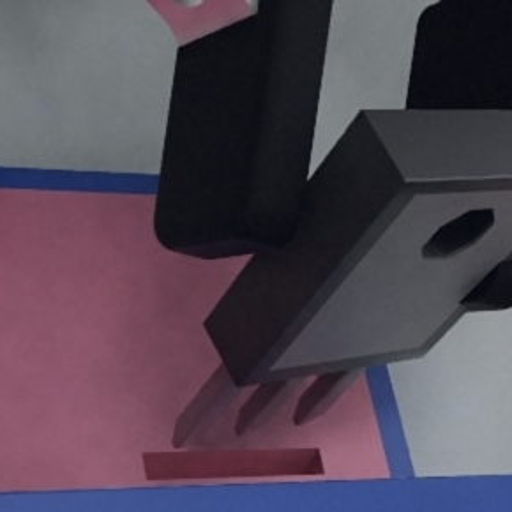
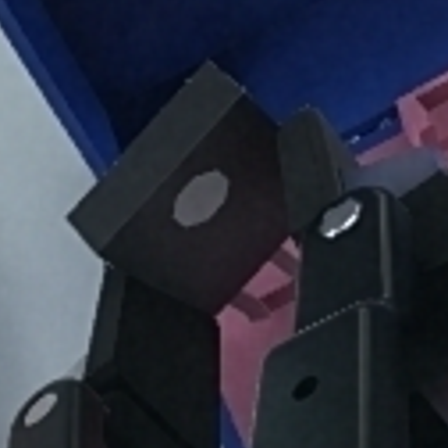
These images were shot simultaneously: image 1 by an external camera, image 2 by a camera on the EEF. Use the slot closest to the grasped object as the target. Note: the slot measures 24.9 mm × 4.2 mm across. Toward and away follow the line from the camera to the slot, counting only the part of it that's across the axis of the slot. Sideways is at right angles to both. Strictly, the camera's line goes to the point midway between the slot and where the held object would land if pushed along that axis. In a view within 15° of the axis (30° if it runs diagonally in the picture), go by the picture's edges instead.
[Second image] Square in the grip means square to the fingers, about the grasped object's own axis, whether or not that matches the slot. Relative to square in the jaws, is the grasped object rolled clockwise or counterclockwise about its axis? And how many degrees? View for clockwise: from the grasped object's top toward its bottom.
18° counterclockwise
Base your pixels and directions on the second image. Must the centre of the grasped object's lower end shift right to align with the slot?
no
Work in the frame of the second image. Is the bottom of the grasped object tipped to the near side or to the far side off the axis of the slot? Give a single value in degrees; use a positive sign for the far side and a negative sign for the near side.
5
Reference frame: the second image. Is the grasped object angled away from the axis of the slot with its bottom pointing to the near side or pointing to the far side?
far side
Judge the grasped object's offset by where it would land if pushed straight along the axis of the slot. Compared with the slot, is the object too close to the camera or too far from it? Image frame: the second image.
Too close
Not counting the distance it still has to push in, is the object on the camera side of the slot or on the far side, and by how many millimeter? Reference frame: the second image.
On the camera side, 2 mm.
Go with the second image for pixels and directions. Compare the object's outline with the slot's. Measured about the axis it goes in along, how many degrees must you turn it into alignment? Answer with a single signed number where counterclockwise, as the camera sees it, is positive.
-16 degrees
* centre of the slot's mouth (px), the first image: (235, 463)
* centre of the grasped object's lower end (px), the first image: (238, 433)
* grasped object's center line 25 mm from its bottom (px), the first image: (338, 316)
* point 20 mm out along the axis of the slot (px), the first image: (282, 386)
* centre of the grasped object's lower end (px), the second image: (304, 275)
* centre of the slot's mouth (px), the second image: (303, 285)
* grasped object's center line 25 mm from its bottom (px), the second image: (244, 228)
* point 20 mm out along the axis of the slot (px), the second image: (276, 230)
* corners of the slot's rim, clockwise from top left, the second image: (240, 306), (358, 245), (367, 262), (248, 324)
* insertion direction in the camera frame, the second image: [0.31, 0.63, 0.71]
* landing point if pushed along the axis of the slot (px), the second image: (311, 289)
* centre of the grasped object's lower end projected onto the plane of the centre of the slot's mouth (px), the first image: (227, 453)
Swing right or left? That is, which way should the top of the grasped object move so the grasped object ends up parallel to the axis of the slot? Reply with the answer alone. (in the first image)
left
